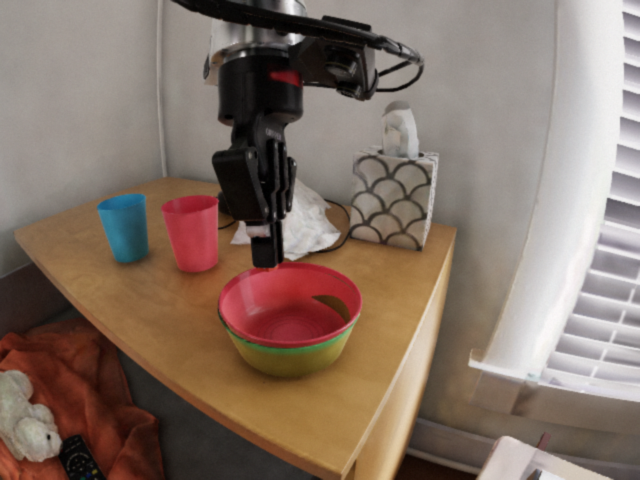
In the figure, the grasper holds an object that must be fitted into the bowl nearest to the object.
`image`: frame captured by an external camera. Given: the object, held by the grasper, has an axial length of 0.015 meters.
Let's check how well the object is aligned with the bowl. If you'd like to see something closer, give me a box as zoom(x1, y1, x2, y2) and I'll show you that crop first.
zoom(100, 100, 430, 430)
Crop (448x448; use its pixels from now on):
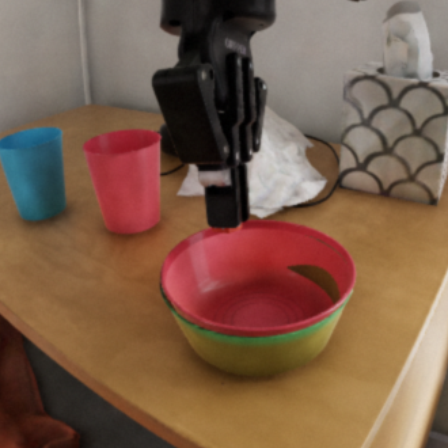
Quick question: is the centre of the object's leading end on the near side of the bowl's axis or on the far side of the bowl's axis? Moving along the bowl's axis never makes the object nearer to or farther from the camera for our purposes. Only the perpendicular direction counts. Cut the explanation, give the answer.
Far side
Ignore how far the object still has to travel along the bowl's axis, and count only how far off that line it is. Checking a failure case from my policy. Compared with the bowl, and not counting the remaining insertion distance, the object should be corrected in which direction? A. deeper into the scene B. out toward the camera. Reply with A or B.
B
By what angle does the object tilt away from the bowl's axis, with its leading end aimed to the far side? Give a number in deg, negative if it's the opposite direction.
-16
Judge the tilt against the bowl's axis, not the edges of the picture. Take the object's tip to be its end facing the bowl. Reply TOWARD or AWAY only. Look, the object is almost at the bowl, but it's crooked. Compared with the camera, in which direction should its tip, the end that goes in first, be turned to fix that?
AWAY
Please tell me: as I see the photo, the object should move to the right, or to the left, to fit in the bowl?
To the right
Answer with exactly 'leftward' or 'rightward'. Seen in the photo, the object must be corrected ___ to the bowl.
rightward
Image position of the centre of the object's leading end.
[227, 230]
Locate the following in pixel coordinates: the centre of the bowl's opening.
[257, 265]
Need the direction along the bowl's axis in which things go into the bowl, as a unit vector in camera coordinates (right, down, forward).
[-0.01, 0.91, 0.41]
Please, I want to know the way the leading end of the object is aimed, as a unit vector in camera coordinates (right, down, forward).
[0.05, 0.99, 0.16]
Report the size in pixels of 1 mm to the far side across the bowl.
0.9
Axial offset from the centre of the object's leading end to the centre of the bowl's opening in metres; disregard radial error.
0.0111 m
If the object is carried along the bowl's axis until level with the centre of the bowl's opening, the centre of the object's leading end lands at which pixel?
[228, 244]
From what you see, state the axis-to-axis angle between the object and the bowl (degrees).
16
